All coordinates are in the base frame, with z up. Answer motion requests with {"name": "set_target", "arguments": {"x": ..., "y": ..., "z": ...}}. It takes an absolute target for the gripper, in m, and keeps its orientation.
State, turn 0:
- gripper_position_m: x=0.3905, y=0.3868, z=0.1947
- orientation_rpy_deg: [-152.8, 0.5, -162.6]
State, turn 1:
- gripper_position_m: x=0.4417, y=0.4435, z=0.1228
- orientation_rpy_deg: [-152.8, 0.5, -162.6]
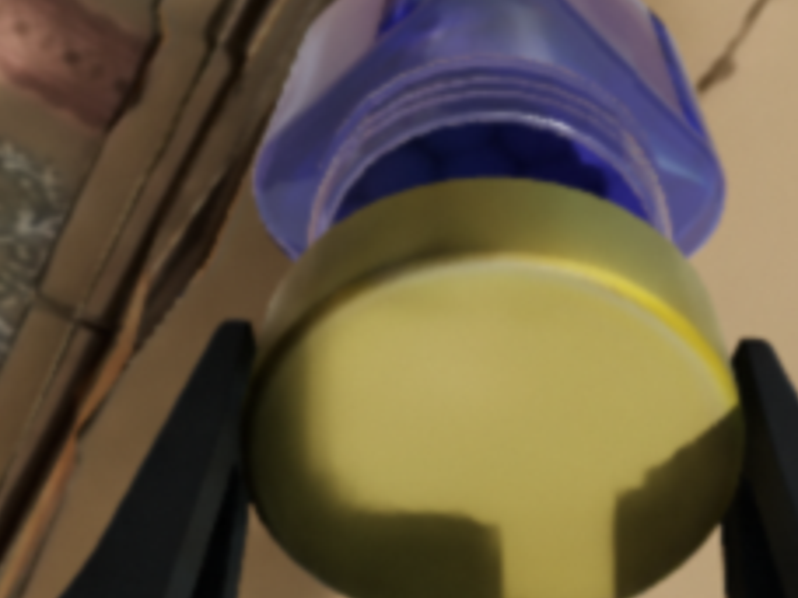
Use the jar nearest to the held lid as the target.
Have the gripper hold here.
{"name": "set_target", "arguments": {"x": 0.4417, "y": 0.4435, "z": 0.1228}}
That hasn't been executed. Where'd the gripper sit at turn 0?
x=0.3905, y=0.3868, z=0.1947
